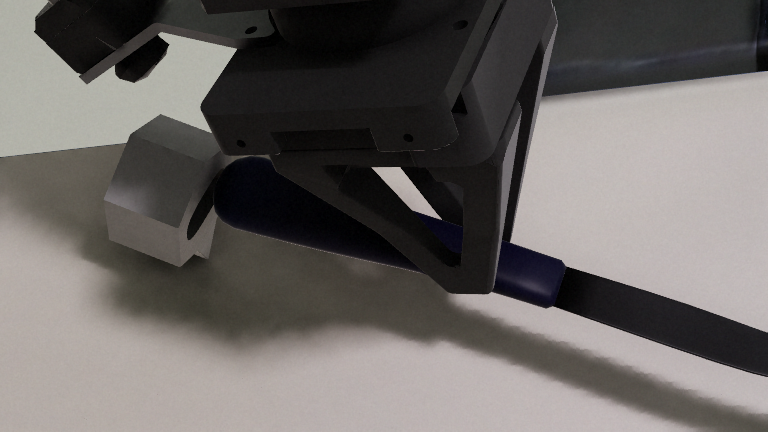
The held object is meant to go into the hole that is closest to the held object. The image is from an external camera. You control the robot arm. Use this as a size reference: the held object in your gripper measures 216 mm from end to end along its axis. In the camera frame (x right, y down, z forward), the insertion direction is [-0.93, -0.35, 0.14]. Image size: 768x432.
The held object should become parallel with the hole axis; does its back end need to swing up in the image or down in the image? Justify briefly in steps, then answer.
Leading end at [218, 183]
50 mm back along its center line: [368, 228]
If it were straight, that would be at [365, 239]
The difference has a component of 11.3 px up in the image
At about 3.24 px/mm, that's 11.3 / 3.24 = 3.5 mm
Its back end leans asin(3.5 / 50) = 4° that way, so its leading end points down in the image
So: down
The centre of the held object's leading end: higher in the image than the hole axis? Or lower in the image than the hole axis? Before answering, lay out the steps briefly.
Leading end at [218, 183], hole at [206, 203]
Gap along the axis ≈ 1.2 mm
Pushed straight in, it lands at [214, 182]
Its miss has a component of 23.4 px up in the image
Scale that way ≈ 3.19 px/mm
Offset = 23.4 / 3.19 = 7.3 mm
So: higher
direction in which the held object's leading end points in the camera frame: [-0.95, -0.28, 0.15]
